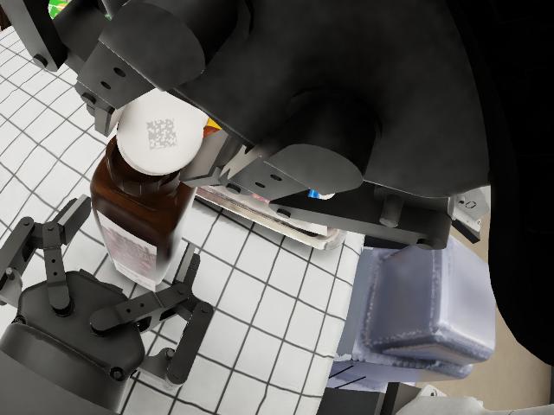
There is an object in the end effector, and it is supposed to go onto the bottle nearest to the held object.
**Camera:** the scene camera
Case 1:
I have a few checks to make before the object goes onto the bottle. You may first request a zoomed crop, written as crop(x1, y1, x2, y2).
crop(50, 30, 240, 220)
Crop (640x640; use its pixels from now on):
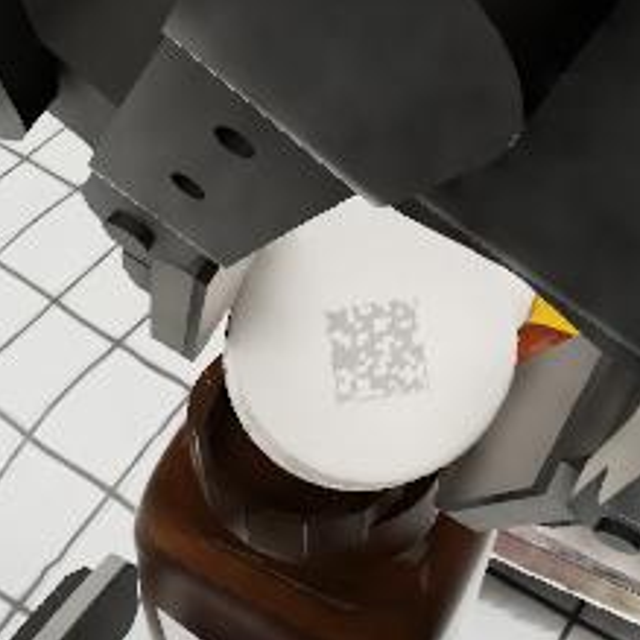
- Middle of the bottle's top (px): (306, 425)
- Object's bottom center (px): (361, 349)
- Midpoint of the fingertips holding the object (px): (360, 361)
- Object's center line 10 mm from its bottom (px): (375, 337)
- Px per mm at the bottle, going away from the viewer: 5.7
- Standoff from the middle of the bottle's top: 12.0 mm
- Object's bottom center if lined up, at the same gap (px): (309, 372)
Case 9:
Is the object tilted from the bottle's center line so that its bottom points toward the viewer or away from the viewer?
Away
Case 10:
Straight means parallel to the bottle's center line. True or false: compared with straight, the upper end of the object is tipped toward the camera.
True
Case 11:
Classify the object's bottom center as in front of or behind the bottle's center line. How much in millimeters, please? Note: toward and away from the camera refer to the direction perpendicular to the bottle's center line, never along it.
4.7 mm behind
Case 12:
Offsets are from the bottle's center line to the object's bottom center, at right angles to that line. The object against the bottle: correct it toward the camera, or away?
toward the camera
